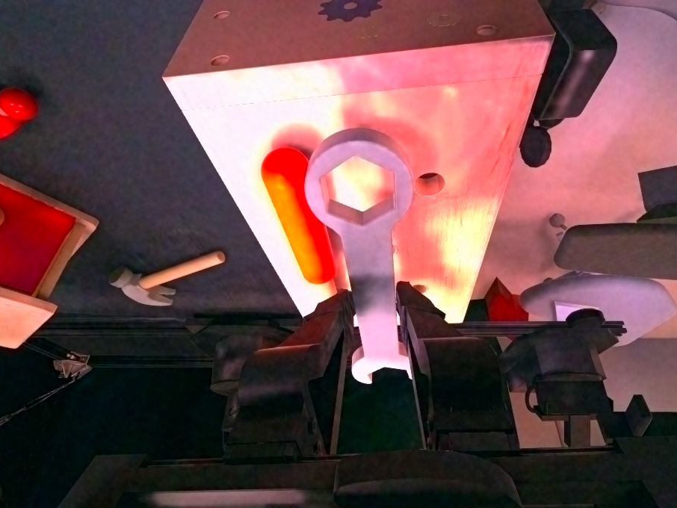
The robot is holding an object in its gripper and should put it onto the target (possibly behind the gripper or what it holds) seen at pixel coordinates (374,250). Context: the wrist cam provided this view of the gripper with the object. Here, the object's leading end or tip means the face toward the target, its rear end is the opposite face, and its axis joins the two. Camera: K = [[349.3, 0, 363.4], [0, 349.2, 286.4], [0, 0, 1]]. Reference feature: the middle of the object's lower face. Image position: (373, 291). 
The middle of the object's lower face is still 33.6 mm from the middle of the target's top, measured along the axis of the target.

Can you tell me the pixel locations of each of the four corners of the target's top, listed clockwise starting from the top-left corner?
(159, 76), (558, 32), (463, 323), (308, 328)
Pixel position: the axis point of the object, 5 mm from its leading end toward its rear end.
(373, 299)
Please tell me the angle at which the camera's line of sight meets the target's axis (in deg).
53 degrees
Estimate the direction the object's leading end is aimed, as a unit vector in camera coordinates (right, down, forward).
[0.01, -0.75, 0.66]
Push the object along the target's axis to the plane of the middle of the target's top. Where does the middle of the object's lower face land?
(373, 238)
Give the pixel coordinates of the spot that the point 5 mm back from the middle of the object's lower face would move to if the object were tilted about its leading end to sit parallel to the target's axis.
(373, 300)
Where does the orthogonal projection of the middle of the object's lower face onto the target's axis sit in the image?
(374, 302)
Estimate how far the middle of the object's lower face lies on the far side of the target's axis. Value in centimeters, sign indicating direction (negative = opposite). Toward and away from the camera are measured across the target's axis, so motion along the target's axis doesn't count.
-1.14
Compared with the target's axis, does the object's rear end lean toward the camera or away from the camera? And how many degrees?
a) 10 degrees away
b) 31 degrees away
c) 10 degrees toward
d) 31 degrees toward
c
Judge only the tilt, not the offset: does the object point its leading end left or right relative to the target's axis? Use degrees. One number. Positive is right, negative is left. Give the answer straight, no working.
0
